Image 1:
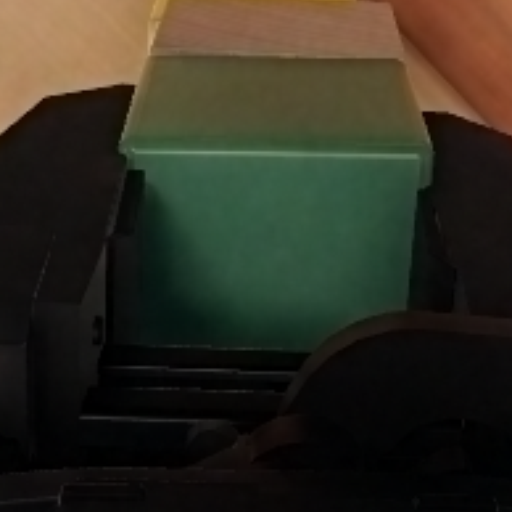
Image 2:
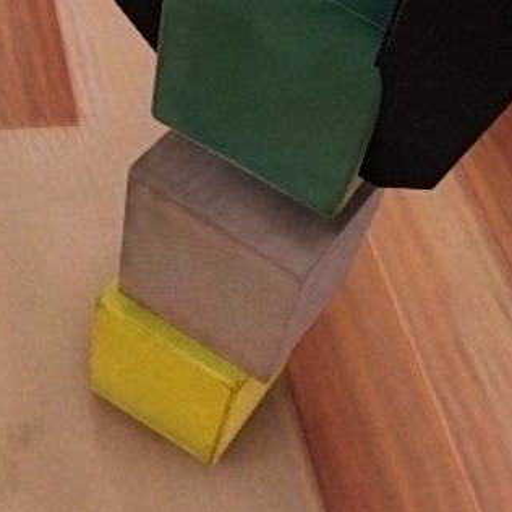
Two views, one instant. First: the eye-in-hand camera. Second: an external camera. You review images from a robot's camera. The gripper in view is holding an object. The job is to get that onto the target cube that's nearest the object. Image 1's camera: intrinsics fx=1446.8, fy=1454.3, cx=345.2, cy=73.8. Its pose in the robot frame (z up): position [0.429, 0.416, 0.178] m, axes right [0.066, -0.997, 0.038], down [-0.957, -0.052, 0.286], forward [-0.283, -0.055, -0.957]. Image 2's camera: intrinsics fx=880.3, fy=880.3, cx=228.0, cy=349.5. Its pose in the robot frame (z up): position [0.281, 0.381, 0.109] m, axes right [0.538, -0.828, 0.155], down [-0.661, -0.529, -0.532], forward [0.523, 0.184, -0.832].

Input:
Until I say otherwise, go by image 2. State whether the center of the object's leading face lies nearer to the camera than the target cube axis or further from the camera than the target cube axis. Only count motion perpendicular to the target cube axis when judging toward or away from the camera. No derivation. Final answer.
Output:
Further

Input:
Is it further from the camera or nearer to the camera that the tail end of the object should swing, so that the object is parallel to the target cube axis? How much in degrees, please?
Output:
Further, 1°

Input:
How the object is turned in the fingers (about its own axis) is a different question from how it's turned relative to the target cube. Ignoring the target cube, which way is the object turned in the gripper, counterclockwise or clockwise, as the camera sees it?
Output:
It's turned counterclockwise in the gripper.

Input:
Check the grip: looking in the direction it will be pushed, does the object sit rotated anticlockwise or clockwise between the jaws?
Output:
It sits rotated anticlockwise between the jaws.

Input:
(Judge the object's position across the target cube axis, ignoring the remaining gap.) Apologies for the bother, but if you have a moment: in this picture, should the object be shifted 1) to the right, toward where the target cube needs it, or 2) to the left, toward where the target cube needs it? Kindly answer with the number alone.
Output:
2

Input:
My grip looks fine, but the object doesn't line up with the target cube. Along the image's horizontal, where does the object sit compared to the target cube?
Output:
To the right of it.

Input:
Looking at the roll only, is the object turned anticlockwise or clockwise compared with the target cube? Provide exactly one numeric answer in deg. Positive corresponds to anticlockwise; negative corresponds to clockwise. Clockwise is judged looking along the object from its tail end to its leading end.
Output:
2

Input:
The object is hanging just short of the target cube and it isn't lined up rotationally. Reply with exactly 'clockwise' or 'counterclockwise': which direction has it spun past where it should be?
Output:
counterclockwise

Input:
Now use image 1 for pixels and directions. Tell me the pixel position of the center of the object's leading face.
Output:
(273, 179)

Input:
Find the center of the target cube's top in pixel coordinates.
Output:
(273, 174)

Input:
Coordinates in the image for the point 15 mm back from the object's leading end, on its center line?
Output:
(274, 233)

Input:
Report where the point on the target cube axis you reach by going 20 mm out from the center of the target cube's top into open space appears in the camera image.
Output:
(271, 242)

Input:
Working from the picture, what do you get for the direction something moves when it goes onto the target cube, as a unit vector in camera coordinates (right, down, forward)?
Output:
[-0.04, -0.29, 0.96]

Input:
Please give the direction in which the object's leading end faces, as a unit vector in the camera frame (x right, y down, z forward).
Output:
[-0.05, -0.30, 0.95]

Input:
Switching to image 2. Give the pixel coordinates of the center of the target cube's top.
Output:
(269, 162)

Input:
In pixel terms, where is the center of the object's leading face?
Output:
(289, 110)

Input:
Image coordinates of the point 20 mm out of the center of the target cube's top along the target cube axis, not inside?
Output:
(299, 49)

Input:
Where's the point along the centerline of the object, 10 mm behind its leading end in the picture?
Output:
(306, 52)

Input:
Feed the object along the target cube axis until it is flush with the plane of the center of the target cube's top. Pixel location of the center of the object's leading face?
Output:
(277, 152)

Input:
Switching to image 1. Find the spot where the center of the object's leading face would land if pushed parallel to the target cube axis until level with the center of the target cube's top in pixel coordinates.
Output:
(274, 154)

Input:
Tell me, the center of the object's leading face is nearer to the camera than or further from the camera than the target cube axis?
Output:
Nearer

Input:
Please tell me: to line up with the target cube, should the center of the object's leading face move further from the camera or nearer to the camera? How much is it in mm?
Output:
Further, 2 mm
